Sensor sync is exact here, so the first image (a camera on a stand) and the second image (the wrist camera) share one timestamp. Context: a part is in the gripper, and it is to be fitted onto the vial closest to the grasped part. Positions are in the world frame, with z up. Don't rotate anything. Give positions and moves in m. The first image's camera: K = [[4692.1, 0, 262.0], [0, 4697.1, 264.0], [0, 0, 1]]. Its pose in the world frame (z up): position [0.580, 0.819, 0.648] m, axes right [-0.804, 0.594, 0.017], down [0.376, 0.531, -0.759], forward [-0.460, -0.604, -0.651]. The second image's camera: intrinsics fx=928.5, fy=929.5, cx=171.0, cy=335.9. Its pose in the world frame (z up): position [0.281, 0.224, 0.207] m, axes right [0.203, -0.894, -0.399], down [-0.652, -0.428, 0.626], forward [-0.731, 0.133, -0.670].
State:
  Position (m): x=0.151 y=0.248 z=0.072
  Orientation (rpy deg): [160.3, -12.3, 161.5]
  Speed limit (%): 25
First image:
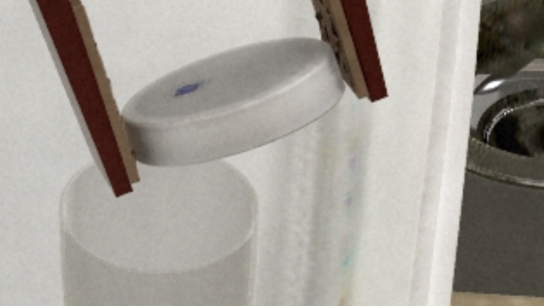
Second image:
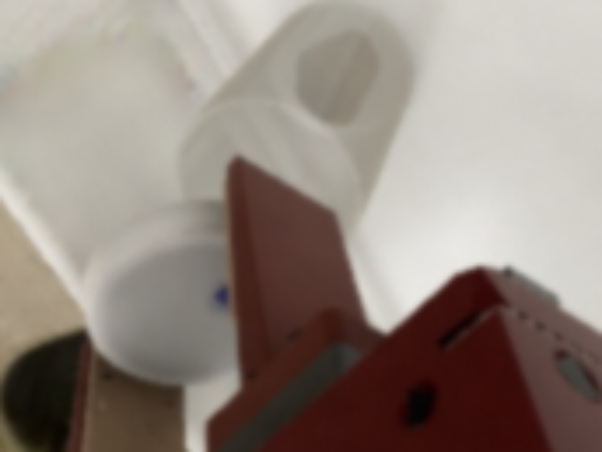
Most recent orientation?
[160.3, -12.3, 161.5]

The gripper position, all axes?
x=0.151 y=0.248 z=0.072
